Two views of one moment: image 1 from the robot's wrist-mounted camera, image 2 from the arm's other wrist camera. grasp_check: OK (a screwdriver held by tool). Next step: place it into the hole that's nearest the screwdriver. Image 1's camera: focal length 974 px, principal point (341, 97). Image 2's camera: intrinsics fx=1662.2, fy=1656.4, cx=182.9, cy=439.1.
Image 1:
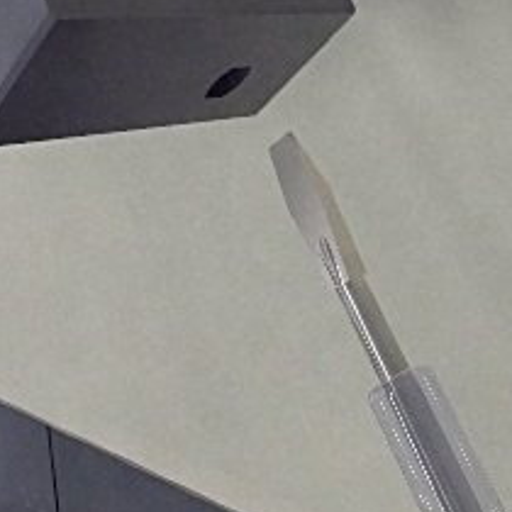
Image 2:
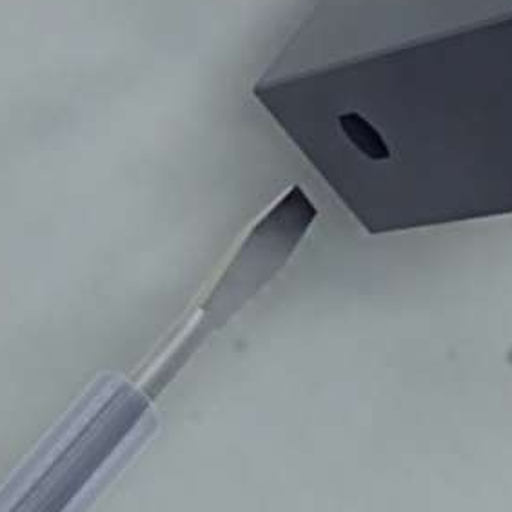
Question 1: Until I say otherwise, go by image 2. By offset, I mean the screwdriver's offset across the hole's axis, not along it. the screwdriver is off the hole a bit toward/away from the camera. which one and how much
away, 2.3 mm

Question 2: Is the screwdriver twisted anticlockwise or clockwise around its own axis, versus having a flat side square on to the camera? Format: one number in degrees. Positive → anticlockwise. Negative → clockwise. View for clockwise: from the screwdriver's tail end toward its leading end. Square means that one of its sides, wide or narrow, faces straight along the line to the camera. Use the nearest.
-24

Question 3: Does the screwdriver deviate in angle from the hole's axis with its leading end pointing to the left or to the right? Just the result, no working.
right

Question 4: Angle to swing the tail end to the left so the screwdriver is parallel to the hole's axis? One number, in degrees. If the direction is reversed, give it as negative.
-5
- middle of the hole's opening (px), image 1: (227, 82)
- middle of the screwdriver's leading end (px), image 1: (279, 140)
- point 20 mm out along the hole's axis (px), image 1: (325, 282)
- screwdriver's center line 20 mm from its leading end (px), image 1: (381, 347)
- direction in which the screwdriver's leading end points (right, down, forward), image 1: [-0.44, -0.86, 0.26]
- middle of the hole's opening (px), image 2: (364, 136)
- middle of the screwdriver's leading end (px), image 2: (305, 198)
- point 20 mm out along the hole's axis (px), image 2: (235, 317)
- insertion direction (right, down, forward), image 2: [0.53, -0.76, 0.37]
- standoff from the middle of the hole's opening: 6.5 mm
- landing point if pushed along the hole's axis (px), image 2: (345, 142)
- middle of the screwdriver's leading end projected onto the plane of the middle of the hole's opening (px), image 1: (249, 80)
